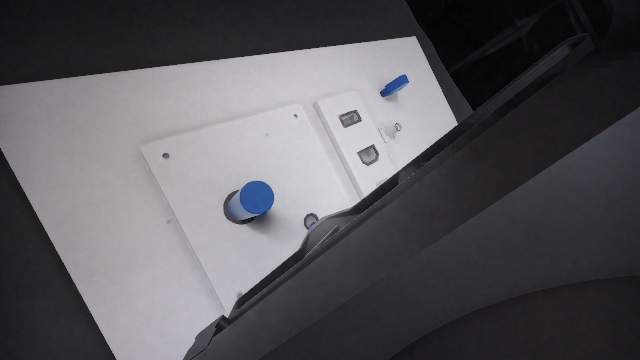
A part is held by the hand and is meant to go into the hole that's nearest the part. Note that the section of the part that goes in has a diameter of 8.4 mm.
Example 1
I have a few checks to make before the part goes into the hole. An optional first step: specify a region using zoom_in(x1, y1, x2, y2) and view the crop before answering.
zoom_in(280, 170, 380, 270)
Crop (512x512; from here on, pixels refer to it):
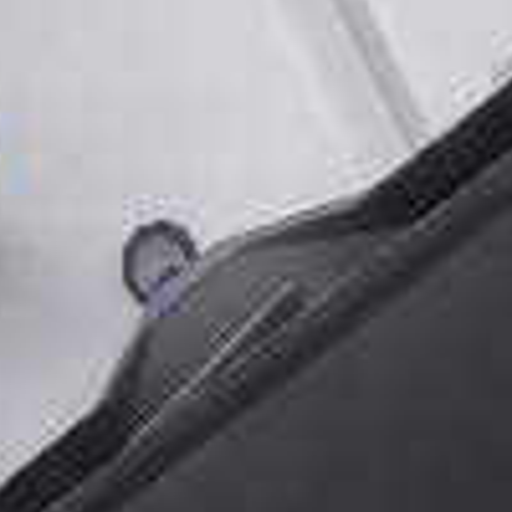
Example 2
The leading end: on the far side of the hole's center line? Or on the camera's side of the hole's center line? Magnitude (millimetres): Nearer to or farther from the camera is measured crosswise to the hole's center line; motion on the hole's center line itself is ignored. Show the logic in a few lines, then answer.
Leading end at [177, 295], hole at [162, 266]
Gap along the axis ≈ 5.1 mm
Pushed straight in, it lands at [160, 296]
Its miss has a component of 4.1 px towards the camera
Scale that way ≈ 6.44 px/mm
Offset = 4.1 / 6.44 = 0.6 mm
Answer: camera's side, 0.6 mm
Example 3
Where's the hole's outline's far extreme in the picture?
[190, 264]
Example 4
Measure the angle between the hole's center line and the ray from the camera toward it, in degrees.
26°
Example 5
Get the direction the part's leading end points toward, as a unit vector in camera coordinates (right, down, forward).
[-0.32, 0.03, 0.95]
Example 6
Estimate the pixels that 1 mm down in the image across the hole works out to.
7.3
